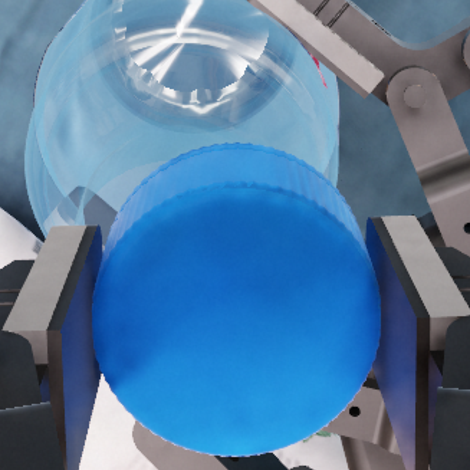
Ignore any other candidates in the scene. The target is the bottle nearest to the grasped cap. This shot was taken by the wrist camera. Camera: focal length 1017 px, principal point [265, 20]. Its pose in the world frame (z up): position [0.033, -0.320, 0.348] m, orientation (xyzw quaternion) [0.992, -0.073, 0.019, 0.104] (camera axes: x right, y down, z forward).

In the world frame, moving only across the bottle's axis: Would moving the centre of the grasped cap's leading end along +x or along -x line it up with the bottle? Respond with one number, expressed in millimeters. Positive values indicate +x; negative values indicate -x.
-9.6
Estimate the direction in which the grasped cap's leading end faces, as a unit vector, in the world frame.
[0.00, -0.05, -1.00]
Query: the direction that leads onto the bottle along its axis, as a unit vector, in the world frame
[0.00, 0.00, -1.00]
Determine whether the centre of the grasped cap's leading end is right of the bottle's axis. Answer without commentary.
yes
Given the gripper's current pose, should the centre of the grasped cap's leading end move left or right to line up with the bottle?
left
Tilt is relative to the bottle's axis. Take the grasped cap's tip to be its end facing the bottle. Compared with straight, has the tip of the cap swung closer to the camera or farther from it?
farther
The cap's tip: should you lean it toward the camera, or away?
toward
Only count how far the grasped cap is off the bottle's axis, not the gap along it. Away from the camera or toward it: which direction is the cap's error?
Toward the camera.
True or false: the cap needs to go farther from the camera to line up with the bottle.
True
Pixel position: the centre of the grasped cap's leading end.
[235, 267]
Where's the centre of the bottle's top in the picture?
[174, 261]
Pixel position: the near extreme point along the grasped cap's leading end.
[237, 141]
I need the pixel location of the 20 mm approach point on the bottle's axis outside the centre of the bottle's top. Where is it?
[169, 323]
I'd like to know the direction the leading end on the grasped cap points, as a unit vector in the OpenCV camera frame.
[-0.05, -0.16, 0.99]
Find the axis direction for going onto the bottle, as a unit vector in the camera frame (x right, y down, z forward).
[-0.05, -0.20, 0.98]
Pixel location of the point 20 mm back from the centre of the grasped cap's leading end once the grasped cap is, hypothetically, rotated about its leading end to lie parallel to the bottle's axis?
[238, 332]
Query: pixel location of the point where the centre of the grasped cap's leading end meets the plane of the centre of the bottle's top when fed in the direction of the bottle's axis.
[234, 256]
